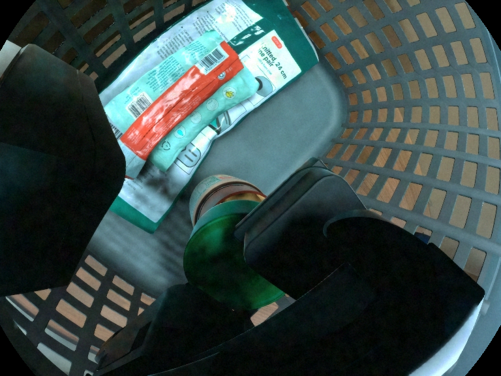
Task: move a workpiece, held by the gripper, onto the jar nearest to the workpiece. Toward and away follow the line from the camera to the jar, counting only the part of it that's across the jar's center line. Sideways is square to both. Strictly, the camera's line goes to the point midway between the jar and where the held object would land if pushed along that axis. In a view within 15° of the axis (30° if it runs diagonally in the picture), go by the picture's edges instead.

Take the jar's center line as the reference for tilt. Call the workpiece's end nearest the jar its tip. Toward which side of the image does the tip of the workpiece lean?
Right
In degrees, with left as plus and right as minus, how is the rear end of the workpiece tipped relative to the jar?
+15°
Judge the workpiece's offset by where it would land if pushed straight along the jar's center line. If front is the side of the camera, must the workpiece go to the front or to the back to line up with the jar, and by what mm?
To the front, 1.5 mm.
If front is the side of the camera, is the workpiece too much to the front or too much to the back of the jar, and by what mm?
Too much to the back, 1.5 mm.
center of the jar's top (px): (244, 231)
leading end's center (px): (241, 248)
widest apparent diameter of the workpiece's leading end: 101 px
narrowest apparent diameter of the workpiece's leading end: 88 px
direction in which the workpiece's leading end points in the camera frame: [-0.08, -0.20, 0.98]
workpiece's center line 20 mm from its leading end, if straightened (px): (253, 264)
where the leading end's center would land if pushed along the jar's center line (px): (235, 241)
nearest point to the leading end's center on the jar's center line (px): (251, 238)
